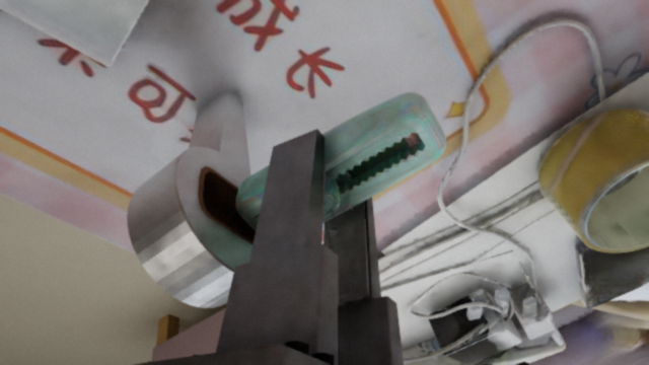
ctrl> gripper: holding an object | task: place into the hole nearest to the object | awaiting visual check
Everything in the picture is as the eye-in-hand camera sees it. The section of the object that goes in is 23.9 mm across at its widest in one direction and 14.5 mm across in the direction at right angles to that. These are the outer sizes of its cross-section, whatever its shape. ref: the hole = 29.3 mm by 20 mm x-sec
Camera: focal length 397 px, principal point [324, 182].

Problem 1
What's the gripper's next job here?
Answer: Swing the object's tail end 4° up in the image, pivoting on its leading end. Twist it 8° counterclockwise, as seen from its tail end. Shift the object 5 mm up in the image and 3 mm closer to the camera. Then slide it straight in.
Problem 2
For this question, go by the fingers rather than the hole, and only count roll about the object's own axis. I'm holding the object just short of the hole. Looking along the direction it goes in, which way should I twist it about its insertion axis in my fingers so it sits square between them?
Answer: Counterclockwise
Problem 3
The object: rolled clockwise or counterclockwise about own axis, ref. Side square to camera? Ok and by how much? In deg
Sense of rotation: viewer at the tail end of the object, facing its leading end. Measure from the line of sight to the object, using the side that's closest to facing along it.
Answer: 33° counterclockwise
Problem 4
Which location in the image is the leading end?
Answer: [250, 217]
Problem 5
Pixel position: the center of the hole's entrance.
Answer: [236, 209]
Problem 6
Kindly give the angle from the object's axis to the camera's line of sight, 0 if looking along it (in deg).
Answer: 60
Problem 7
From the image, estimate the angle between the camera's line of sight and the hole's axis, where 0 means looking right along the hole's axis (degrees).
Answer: 60
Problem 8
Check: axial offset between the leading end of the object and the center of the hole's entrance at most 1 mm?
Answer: yes
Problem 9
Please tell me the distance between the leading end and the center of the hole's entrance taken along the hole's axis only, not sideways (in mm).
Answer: 1
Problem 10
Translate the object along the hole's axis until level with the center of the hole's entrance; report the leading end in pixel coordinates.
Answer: [248, 219]
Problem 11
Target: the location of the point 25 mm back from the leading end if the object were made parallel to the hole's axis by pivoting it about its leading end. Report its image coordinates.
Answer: [307, 180]
